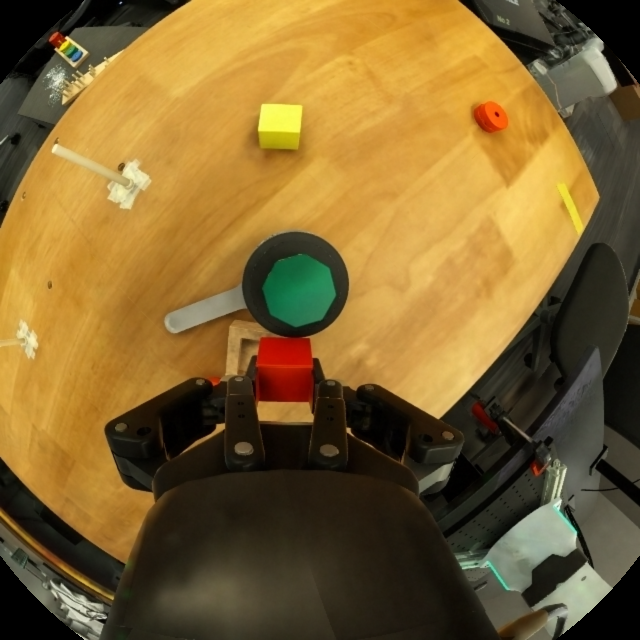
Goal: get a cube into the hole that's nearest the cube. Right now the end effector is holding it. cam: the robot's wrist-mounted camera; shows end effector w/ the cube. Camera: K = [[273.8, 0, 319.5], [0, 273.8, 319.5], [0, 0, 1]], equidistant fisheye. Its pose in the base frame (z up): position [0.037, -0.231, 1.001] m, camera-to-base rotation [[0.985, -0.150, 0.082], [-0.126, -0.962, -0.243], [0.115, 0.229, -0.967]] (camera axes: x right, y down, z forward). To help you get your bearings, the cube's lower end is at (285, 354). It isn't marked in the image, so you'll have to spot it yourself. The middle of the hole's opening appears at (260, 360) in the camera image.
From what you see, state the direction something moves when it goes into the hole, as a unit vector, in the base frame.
[0.00, 0.00, -1.00]
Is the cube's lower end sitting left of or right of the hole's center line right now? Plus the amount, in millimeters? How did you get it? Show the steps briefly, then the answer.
Leading end at (285, 354), hole at (260, 360)
Gap along the axis ≈ 40.7 mm
Pushed straight in, it lands at (285, 337)
Its miss has a component of 21.0 px right
Scale that way ≈ 1.19 px/mm
Offset = 21.0 / 1.19 = 17.6 mm
=> 17.6 mm right
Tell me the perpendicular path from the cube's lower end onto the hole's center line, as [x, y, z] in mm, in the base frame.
[-23.9, -16.5, 0.0]
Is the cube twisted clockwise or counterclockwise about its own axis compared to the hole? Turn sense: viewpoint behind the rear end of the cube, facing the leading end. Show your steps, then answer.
Across its leading end, its midline runs from (260, 354) to (309, 355)
Matched to the hole, that would run from (261, 351) to (308, 357)
So it's rolled about 8° counterclockwise
=> counterclockwise
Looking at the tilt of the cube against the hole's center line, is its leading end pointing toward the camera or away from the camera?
toward
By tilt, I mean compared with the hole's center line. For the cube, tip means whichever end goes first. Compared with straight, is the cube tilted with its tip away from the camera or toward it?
It's tilted with its tip toward the camera.
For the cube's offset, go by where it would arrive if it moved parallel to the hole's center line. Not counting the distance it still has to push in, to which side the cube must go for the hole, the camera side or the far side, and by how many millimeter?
To the far side, 23.1 mm.
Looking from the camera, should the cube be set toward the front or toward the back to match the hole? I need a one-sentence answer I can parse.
It should be set toward the back.
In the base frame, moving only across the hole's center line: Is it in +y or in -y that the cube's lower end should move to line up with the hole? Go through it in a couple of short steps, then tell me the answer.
Move right ≈ -17.6 mm, along [0.95, -0.31, 0.00]
Move away from the camera ≈ 23.1 mm, along [-0.31, -0.95, 0.00]
y: -17.6 × -0.31 + 23.1 × -0.95 = -16.5 mm
=> -y
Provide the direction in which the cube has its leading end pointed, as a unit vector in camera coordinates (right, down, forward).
[-0.10, -0.44, 0.89]
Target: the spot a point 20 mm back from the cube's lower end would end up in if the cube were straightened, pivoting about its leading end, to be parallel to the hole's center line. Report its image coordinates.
(285, 366)
